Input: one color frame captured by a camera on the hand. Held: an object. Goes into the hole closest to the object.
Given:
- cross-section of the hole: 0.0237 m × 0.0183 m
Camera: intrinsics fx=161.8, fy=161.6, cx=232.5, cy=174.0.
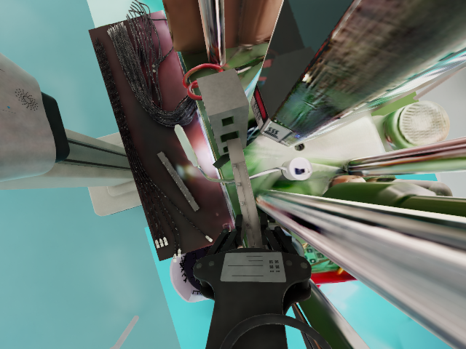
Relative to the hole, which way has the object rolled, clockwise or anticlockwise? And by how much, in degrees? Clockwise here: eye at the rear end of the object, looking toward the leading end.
Hard to tell from this view: somewhere between 18 deg clockwise and 17 deg anticlockwise. I'd look again from closer, or from another side.
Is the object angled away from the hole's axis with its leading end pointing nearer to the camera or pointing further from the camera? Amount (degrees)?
4 deg nearer
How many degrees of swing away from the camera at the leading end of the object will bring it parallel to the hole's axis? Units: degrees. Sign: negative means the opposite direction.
+4
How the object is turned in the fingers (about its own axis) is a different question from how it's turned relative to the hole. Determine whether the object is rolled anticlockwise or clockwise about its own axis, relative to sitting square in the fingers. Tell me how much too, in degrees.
Unclear from this view: somewhere between 30 deg clockwise and 4 deg anticlockwise. I'd look again from closer, or from another side.
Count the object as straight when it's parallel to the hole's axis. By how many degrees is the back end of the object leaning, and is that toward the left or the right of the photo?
6°, toward the left.
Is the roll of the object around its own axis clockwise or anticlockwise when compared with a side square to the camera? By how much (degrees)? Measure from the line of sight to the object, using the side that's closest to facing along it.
Can't tell exactly from this view: probably between 33 deg clockwise and 2 deg anticlockwise. A closer look or another angle would help.
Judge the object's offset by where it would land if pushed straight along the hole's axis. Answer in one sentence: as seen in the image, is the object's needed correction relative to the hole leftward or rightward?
Its needed correction is leftward.
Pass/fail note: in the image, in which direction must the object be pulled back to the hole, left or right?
Left
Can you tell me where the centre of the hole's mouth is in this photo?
(229, 136)
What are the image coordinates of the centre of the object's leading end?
(233, 140)
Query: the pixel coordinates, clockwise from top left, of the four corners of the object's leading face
(226, 140), (240, 137), (239, 141), (226, 143)
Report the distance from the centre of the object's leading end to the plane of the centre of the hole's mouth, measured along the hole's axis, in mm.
7.1
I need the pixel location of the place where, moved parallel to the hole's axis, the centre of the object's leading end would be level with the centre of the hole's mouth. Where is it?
(231, 136)
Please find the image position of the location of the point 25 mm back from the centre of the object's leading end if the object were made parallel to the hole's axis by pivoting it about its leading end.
(239, 157)
